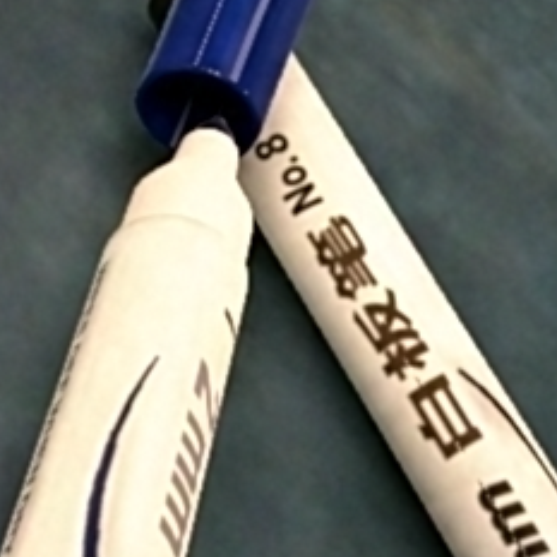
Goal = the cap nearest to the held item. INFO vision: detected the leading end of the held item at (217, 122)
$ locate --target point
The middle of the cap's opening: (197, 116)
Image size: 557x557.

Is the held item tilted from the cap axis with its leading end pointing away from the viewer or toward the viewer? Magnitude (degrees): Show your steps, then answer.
Leading end at (217, 122)
50 mm back along its center line: (125, 443)
If it were straight, that would be at (74, 501)
The difference has a component of 61.9 px toward the viewer
At about 6.23 px/mm, that's 61.9 / 6.23 = 9.9 mm
Its back end leans asin(9.9 / 50) = 11° that way, so its leading end points away from the viewer
So: away, 11°

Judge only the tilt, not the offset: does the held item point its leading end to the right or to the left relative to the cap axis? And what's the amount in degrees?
left, 3°

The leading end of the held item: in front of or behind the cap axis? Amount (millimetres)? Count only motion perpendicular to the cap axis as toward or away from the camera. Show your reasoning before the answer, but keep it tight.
Leading end at (217, 122), cap at (197, 116)
Gap along the axis ≈ 2.5 mm
Pushed straight in, it lands at (223, 107)
Its miss has a component of 17.9 px toward the viewer
Scale that way ≈ 6.12 px/mm
Offset = 17.9 / 6.12 = 2.9 mm
So: in front, 2.9 mm

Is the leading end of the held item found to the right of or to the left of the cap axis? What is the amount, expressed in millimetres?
right, 2.4 mm
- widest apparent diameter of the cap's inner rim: 116 px
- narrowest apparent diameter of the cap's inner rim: 79 px
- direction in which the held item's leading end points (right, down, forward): [0.15, -0.47, 0.87]
